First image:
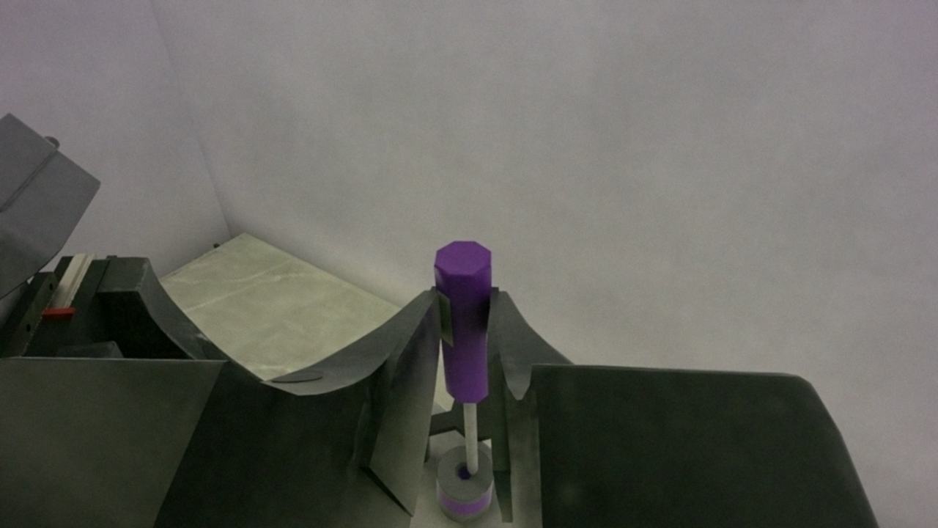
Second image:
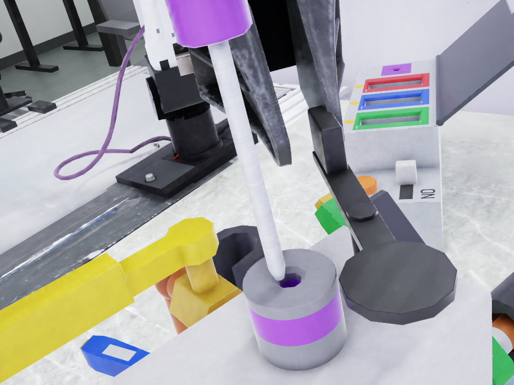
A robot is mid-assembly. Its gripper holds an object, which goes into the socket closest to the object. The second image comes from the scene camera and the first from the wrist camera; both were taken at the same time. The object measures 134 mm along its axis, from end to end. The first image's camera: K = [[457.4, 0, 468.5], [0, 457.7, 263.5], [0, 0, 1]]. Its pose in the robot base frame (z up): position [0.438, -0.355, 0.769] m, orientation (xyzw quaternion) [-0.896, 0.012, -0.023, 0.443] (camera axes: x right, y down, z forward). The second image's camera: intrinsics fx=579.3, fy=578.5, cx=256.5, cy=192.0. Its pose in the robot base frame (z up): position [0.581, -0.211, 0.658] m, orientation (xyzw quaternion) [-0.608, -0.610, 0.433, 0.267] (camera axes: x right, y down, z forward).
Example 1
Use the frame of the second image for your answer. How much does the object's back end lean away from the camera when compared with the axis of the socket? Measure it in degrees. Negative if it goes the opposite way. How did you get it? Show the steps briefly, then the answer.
Lower end at (279, 278)
50 mm back along its center line: (237, 116)
If it were straight, that would be at (243, 119)
The difference has a component of 4.9 px away from the camera
At about 1.48 px/mm, that's 4.9 / 1.48 = 3.3 mm
Its back end leans asin(3.3 / 50) = 4° that way, so its lower end points toward the camera
Answer: 4

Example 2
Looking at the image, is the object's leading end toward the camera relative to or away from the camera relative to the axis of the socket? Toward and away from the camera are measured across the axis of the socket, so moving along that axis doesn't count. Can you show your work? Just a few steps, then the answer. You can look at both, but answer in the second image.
The second image: lower end at (279, 278), socket at (288, 276)
The first image: lower end at (472, 472), socket at (465, 471)
Let g be the gap along the axis, d the offset away from the second image's camera, and s the offset to the right in the second image
s ≈ -2.6 mm
In the second image it looks 0.0 mm out along the axis: 0.79 g + 0.61 d + 0.01 s = 0.0
In the first image it looks 3.7 mm across the axis (right is positive): -0.95 d - 0.3 s = 3.7
Solving: g = 2.4 mm, d = -3.1 mm
Answer: toward

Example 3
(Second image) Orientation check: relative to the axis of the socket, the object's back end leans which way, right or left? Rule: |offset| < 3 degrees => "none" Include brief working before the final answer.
Lower end at (279, 278)
50 mm back along its center line: (237, 116)
If it were straight, that would be at (243, 119)
The difference has a component of 5.1 px left
At about 4.03 px/mm, that's 5.1 / 4.03 = 1.3 mm
Its back end leans asin(1.3 / 50) = 1° that way, so its lower end points right
Answer: none

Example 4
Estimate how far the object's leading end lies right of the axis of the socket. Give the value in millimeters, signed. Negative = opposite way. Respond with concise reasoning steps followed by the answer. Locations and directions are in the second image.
Lower end at (279, 278), socket at (288, 276)
Gap along the axis ≈ 2.4 mm
Pushed straight in, it lands at (281, 285)
Its miss has a component of 8.9 px left
Scale that way ≈ 3.43 px/mm
Offset = 8.9 / 3.43 = 2.6 mm
Answer: -2.6
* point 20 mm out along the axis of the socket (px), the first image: (466, 448)
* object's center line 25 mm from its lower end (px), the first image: (471, 445)
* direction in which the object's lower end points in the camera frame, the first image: [0.03, 0.77, 0.64]
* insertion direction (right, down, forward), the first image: [-0.03, 0.80, 0.61]
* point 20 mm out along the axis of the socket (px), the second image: (276, 220)
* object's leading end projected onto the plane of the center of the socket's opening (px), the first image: (472, 474)
